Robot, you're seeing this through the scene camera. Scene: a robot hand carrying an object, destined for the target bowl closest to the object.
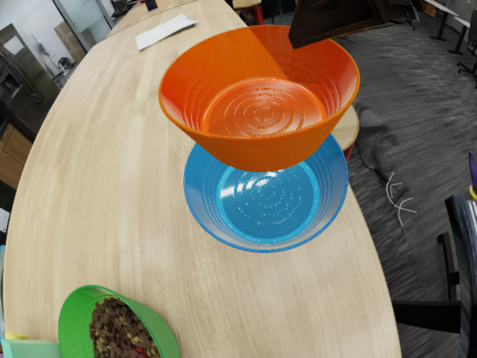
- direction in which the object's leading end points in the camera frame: [0.17, 0.46, 0.87]
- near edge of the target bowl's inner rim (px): [270, 250]
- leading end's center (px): [263, 116]
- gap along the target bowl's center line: 0.0130 m
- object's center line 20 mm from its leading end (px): [260, 96]
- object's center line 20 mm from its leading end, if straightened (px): [261, 96]
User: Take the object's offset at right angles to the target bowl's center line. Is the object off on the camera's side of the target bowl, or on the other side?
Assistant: the other side
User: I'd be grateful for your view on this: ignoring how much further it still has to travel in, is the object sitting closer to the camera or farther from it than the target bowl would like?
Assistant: farther
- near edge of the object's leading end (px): [269, 172]
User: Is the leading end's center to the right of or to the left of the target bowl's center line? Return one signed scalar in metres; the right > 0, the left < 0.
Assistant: 0.0028
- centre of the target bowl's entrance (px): [264, 165]
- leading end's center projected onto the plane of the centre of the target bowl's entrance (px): [264, 128]
